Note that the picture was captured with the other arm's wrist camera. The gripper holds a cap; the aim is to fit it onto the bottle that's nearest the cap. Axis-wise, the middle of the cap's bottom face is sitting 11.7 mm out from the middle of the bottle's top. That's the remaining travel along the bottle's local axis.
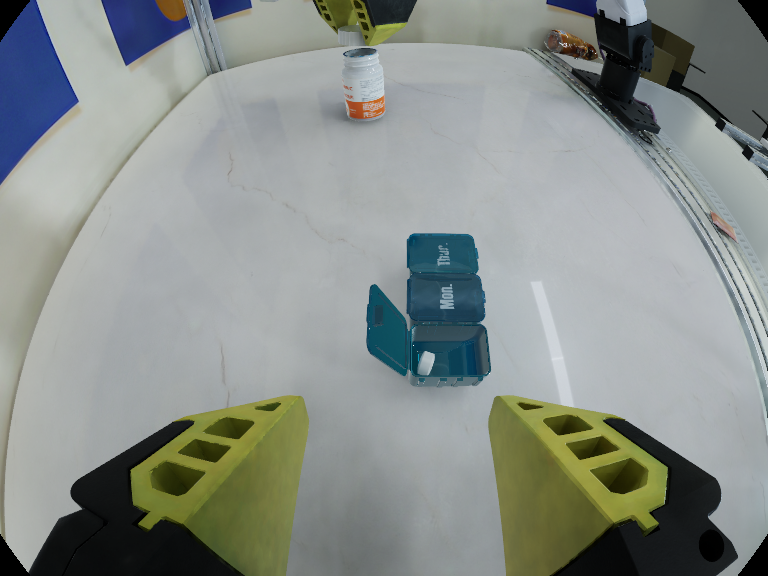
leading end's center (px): (359, 41)
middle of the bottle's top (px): (360, 51)
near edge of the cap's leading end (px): (359, 46)
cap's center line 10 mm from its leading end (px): (359, 32)
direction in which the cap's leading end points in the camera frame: [-0.05, 0.51, 0.86]
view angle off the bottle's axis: 76°
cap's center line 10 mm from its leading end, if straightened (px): (358, 32)
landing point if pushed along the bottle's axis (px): (360, 51)
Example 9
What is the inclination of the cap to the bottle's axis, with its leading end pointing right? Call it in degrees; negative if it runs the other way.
-6
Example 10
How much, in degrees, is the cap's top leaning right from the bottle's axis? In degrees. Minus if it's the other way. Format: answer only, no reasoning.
6
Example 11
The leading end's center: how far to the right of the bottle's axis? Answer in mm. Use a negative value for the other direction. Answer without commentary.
-0.1
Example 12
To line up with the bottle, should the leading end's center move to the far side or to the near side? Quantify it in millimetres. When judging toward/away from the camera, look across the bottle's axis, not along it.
Hard to tell from this view: somewhere between 8.0 mm to the near side and 11.0 mm to the far side. A closer look or another angle would help.
